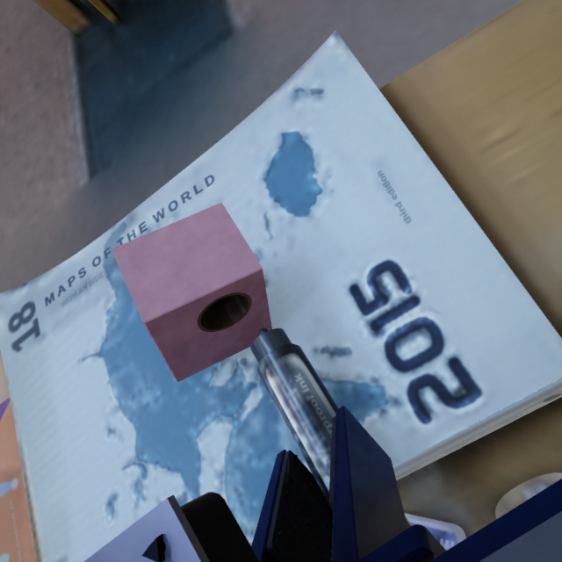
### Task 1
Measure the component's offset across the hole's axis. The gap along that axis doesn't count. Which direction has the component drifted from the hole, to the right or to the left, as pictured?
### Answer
It has drifted to the right.

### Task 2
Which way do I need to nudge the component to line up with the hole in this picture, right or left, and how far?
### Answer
Left, 9.8 mm

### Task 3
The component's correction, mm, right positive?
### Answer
-9.8 mm

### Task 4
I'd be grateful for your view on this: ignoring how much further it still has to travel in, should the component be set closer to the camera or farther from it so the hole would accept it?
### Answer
closer

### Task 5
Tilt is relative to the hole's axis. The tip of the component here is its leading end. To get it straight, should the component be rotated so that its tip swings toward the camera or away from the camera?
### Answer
Away from the camera

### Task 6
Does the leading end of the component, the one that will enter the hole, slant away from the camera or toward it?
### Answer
toward
